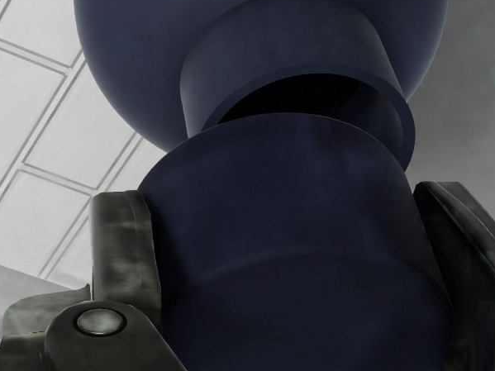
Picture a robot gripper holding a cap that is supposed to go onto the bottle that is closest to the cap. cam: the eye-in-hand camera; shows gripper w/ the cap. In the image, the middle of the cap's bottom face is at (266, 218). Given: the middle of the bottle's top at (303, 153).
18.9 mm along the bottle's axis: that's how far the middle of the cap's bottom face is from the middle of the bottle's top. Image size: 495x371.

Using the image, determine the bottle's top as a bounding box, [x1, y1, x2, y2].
[194, 63, 414, 233]

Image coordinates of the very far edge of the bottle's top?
(322, 230)

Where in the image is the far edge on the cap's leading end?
(292, 307)

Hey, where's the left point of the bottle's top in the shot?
(195, 182)

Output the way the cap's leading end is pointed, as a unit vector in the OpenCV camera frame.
[-0.02, -0.67, 0.75]

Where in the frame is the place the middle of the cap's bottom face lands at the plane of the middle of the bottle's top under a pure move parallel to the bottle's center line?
(247, 140)

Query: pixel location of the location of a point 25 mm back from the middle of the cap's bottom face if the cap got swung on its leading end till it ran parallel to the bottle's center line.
(296, 345)

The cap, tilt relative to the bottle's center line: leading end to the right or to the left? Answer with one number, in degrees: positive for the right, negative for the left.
1

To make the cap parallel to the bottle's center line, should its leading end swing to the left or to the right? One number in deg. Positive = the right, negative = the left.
-1

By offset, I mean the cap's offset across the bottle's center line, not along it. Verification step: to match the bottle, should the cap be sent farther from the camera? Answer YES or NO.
YES

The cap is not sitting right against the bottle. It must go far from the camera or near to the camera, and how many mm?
Far from the camera, by 6.0 mm.

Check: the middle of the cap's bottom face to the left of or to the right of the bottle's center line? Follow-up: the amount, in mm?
left, 8.2 mm

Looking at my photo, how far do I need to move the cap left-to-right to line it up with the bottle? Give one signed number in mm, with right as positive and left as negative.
+8.2 mm

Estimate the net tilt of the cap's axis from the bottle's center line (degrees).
1°
